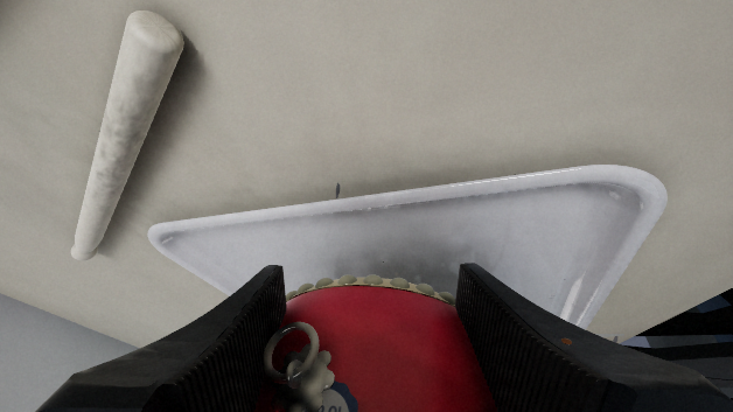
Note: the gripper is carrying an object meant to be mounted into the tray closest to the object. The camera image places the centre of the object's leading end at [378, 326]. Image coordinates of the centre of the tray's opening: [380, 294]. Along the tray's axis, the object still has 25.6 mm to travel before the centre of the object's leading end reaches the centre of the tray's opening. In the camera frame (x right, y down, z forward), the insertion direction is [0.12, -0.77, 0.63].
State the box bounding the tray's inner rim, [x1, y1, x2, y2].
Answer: [138, 172, 671, 340]
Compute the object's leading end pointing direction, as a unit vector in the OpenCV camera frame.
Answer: [0.12, -0.66, 0.74]
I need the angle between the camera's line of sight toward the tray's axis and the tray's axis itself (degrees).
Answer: 68
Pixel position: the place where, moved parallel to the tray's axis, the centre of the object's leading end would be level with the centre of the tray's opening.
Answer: [381, 285]
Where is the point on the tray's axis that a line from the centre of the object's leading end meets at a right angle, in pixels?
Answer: [377, 333]
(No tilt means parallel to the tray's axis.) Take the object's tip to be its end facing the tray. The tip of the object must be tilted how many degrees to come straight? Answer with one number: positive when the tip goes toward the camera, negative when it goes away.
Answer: +9°
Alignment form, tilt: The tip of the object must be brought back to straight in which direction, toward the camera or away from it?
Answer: The tip must be brought back 9° toward the camera.
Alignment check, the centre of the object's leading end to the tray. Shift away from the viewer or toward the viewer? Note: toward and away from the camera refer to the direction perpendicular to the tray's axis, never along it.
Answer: Away
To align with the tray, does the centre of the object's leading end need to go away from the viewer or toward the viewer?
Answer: Away
